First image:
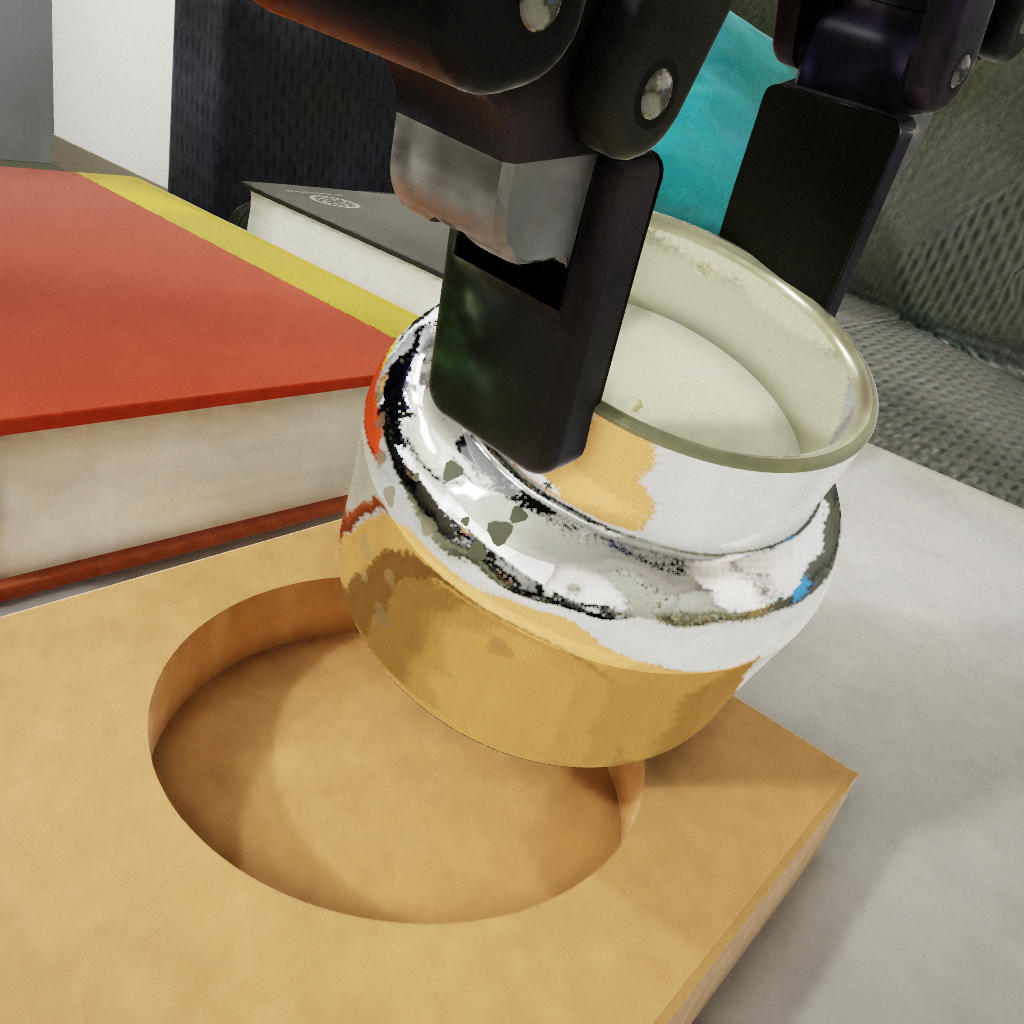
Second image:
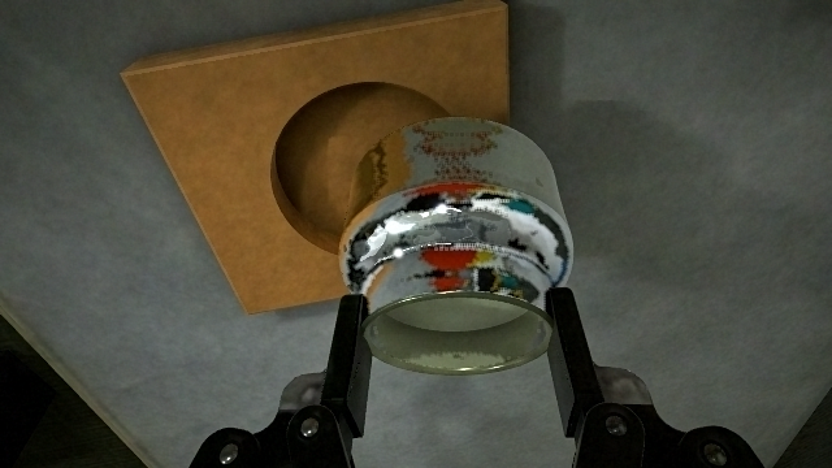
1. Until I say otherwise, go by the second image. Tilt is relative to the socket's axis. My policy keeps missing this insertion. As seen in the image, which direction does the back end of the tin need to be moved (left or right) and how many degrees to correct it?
Right, 11 degrees

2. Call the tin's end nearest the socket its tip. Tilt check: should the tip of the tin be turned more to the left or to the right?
left

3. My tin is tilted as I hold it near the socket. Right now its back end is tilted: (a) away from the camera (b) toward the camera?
a

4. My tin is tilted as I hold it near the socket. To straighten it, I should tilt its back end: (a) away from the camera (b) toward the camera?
b

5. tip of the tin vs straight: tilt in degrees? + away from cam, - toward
-16°

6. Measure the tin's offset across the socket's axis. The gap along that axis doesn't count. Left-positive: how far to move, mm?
29.8 mm

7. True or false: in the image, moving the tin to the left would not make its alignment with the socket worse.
True

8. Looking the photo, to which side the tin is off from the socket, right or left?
Right
